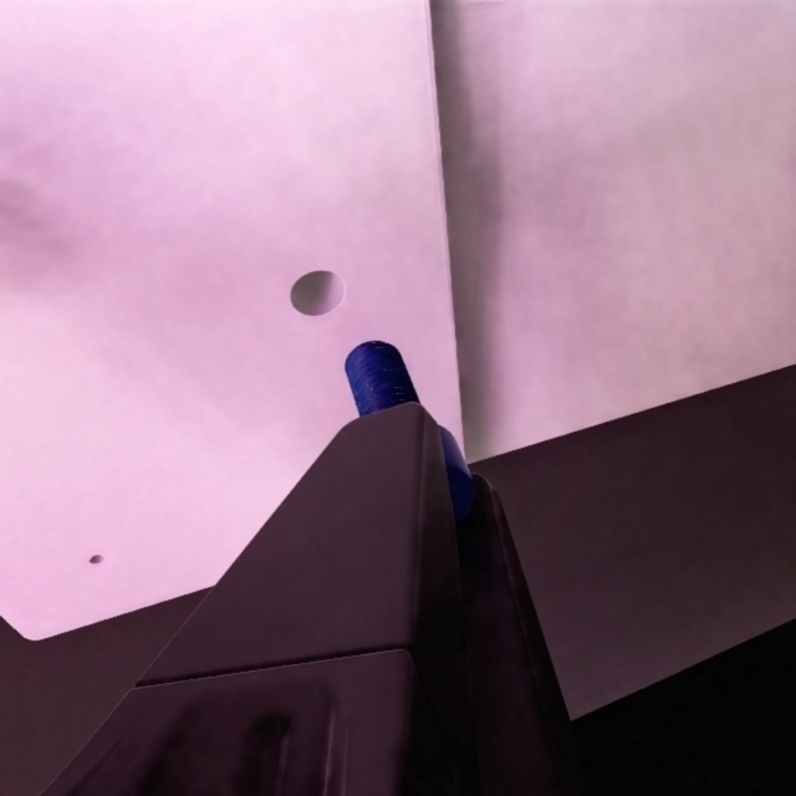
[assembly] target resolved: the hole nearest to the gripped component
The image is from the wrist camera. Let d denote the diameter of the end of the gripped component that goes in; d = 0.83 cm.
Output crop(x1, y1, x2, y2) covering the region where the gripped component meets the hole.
crop(140, 140, 460, 460)
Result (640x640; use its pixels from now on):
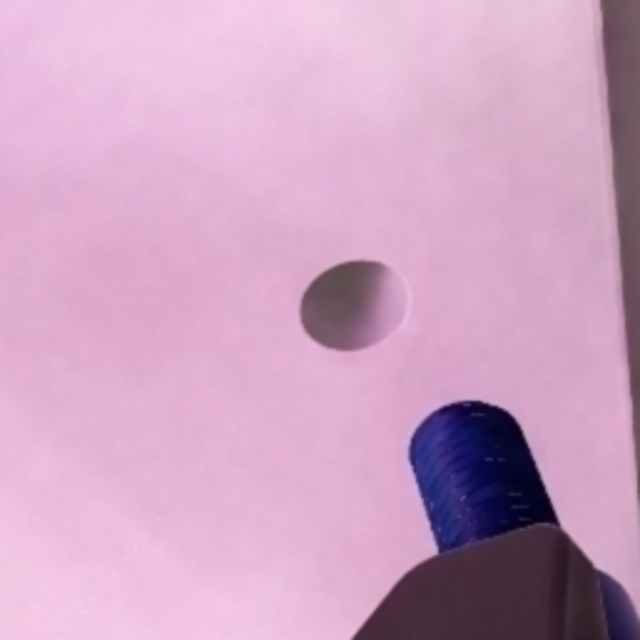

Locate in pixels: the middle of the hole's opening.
(355, 307)

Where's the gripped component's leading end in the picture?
(465, 444)

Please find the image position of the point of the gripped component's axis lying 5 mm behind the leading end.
(480, 486)

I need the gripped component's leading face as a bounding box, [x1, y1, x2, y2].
[408, 396, 521, 490]

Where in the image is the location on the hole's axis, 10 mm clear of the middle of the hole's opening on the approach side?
(382, 384)

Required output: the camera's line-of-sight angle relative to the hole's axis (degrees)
39 degrees

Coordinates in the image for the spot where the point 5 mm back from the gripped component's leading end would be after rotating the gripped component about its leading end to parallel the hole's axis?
(483, 491)

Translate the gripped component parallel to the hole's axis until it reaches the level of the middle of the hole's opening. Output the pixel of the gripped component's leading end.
(397, 267)

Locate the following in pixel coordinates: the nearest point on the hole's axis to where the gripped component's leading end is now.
(417, 487)

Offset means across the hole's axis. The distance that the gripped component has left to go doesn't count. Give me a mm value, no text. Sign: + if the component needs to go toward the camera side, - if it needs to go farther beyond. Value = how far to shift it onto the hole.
-2.4

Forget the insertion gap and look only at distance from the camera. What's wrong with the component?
Too close to the camera.

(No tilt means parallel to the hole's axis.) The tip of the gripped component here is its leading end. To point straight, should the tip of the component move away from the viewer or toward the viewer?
toward
